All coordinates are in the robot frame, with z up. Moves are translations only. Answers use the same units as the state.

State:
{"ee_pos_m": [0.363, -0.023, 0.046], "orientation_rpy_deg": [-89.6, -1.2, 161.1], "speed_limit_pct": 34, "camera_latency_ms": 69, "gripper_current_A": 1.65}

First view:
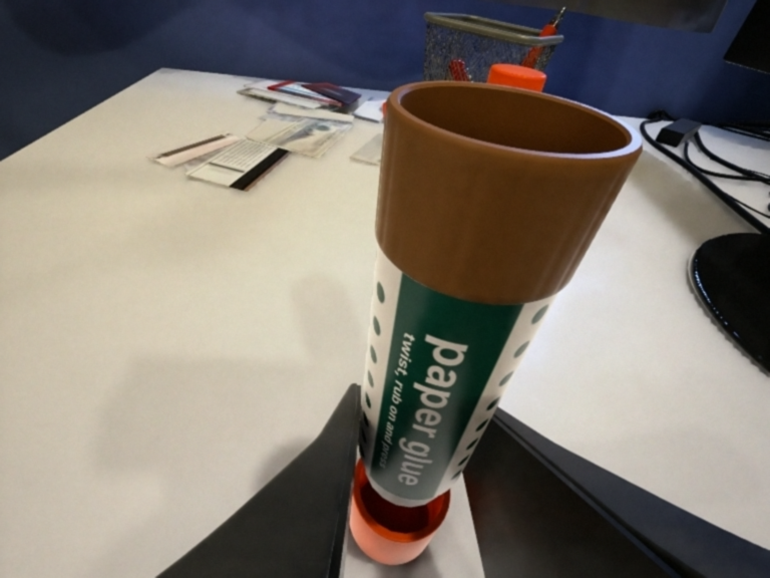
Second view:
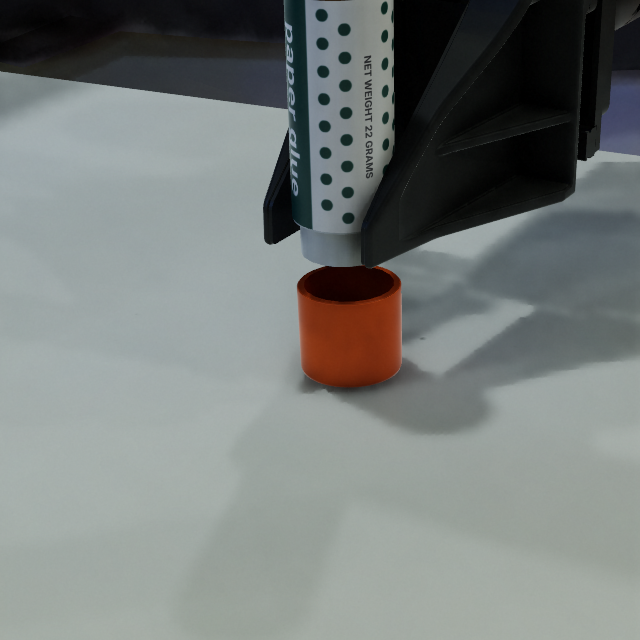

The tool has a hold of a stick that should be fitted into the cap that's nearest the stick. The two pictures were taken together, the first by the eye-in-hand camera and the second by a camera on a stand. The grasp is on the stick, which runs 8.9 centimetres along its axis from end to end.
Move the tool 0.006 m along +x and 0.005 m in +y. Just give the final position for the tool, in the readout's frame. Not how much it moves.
[0.369, -0.018, 0.046]
